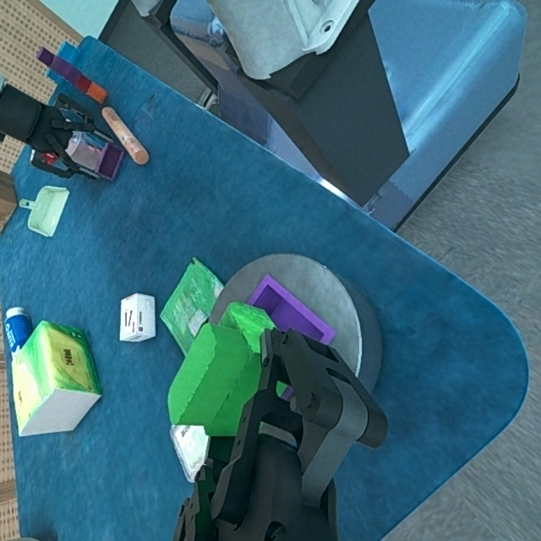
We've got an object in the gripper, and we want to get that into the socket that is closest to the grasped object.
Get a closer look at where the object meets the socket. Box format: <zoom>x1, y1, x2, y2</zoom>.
<zoom>110, 251, 400, 541</zoom>
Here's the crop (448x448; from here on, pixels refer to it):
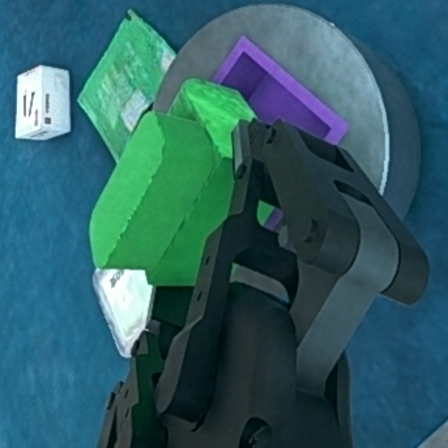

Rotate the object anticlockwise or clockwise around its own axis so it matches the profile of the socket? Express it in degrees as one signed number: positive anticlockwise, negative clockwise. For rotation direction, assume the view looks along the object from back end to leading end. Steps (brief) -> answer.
Across its leading end, its midline runs from [201, 230] to [263, 126]
Matched to the socket, that would run from [201, 230] to [264, 126]
So it's rolled about 1° anticlockwise
So: -1

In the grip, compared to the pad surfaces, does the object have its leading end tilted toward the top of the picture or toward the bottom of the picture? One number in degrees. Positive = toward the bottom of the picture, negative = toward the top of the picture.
0

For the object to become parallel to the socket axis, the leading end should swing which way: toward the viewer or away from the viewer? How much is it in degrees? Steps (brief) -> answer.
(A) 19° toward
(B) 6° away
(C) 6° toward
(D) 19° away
Leading end at [231, 179]
50 mm back along its center line: [136, 164]
If it were straight, that would be at [159, 183]
The difference has a component of 29.4 px away from the viewer
At about 1.78 px/mm, that's 29.4 / 1.78 = 16.5 mm
Its back end leans asin(16.5 / 50) = 19° that way, so its leading end points toward the viewer
So: D

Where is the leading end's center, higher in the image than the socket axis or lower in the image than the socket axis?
lower

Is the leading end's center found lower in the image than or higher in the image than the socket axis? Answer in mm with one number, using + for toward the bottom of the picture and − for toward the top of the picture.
20.6

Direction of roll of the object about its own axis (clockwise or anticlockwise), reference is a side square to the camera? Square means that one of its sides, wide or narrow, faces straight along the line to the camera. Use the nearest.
clockwise

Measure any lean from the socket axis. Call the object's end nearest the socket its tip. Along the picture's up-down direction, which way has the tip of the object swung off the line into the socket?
Downward

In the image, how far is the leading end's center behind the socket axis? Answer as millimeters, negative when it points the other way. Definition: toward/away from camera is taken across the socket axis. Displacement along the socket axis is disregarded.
-2.3
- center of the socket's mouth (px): [247, 137]
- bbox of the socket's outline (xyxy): [178, 50, 331, 236]
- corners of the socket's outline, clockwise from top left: [243, 50], [331, 128], [252, 236], [178, 144]
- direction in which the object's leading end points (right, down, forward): [0.78, 0.31, 0.54]
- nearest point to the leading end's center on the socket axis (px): [229, 136]
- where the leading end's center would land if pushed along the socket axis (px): [250, 179]
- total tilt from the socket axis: 21°
